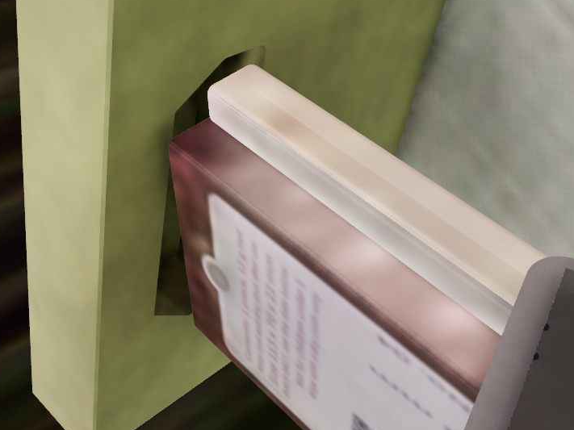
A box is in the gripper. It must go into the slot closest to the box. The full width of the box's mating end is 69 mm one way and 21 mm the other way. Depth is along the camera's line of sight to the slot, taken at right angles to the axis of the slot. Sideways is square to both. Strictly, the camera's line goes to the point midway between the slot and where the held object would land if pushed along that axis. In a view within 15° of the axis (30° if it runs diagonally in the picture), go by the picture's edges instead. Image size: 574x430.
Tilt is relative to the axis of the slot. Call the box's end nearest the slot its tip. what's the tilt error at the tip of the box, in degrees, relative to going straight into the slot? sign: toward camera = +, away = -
-4°
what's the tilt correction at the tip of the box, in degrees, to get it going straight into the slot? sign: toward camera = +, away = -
+4°
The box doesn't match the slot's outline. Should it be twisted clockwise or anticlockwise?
clockwise
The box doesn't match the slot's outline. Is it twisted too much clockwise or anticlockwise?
anticlockwise
